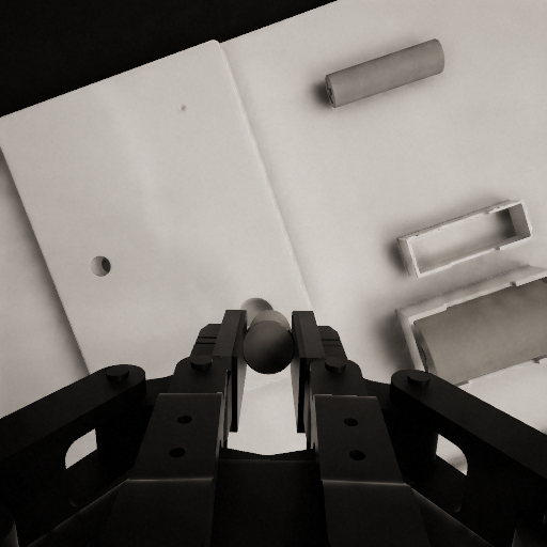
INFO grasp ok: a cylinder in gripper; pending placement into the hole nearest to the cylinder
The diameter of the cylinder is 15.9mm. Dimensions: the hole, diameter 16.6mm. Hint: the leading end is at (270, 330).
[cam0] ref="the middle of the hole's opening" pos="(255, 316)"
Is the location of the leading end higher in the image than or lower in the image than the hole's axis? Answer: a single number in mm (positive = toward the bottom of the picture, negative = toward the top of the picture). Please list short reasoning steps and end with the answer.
Leading end at (270, 330), hole at (255, 316)
Gap along the axis ≈ 26.0 mm
Pushed straight in, it lands at (271, 317)
Its miss has a component of 1.0 px toward the bottom of the picture
Scale that way ≈ 2.19 px/mm
Offset = 1.0 / 2.19 = 0.5 mm
=> 0.5

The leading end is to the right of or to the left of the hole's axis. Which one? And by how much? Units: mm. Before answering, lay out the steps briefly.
Leading end at (270, 330), hole at (255, 316)
Gap along the axis ≈ 26.0 mm
Pushed straight in, it lands at (271, 317)
Its miss has a component of 15.3 px to the right
Scale that way ≈ 2.22 px/mm
Offset = 15.3 / 2.22 = 6.9 mm
=> right, 6.9 mm

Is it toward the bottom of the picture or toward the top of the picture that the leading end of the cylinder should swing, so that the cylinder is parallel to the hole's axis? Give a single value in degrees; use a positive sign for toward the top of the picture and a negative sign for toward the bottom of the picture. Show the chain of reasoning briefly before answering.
Leading end at (270, 330)
30 mm back along its center line: (269, 339)
If it were straight, that would be at (268, 349)
The difference has a component of 10.0 px toward the top of the picture
At about 2.94 px/mm, that's 10.0 / 2.94 = 3.4 mm
Its rear end leans asin(3.4 / 30) = 7° that way, so its leading end points toward the bottom of the picture
=> 7

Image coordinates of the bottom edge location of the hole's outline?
(255, 334)

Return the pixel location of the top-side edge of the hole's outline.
(255, 297)

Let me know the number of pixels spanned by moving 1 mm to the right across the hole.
2.2
